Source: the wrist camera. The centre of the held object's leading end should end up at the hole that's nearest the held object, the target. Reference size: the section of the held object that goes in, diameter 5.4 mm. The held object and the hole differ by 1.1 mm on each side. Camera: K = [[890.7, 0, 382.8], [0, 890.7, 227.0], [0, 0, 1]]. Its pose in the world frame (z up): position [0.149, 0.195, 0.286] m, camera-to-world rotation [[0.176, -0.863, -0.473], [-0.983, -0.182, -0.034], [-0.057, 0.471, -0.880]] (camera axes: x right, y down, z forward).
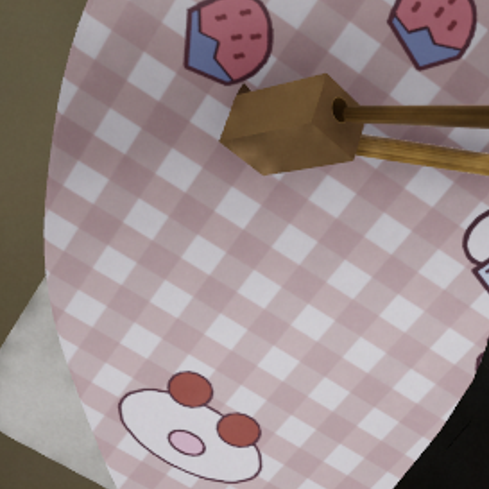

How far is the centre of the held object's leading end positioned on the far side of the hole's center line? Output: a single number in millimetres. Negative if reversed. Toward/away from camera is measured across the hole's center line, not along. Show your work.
Leading end at [348, 114], hole at [340, 109]
Gap along the axis ≈ 2.0 mm
Pushed straight in, it lands at [343, 115]
Its miss has a component of 1.6 px away from the camera
Scale that way ≈ 2.08 px/mm
Offset = 1.6 / 2.08 = 0.8 mm
=> 0.8
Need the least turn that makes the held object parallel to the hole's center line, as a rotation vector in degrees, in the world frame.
[16, 11, 0]
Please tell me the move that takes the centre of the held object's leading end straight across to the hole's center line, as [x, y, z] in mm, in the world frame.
[1.5, 1.1, 0.1]
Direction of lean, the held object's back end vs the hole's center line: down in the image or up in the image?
down
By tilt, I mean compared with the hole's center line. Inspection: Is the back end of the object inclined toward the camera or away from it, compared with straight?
The back end is inclined 18° toward the camera.
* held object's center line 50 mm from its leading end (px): [456, 116]
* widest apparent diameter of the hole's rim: 25 px
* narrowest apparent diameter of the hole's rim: 16 px
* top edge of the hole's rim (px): [337, 97]
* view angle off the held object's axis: 34°
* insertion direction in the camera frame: [-0.79, 0.08, 0.61]
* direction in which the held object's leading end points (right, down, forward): [-0.59, -0.11, 0.80]
